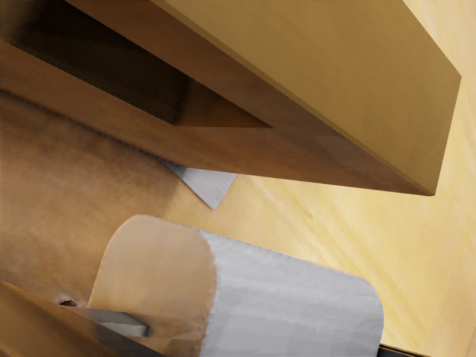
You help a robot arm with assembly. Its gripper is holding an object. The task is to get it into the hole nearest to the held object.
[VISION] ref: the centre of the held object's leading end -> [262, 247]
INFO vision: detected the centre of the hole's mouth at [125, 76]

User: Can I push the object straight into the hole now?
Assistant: Not yet. Move the object 29.3 mm left and 5.5 mm to the near side. Then slide it straight in.

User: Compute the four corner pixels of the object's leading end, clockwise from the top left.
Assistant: [129, 209], [212, 232], [375, 279], [292, 256]

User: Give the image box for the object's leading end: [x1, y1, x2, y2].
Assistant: [129, 209, 375, 279]

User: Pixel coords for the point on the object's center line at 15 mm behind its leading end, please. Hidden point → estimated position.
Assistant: [239, 336]

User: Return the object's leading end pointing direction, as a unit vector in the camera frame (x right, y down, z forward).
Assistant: [0.27, -0.95, 0.13]

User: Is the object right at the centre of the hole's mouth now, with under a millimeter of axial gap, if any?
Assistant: No

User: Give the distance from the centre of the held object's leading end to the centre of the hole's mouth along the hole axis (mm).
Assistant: 19.4 mm

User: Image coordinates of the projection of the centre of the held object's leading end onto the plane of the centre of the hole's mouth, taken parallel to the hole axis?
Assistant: [292, 139]
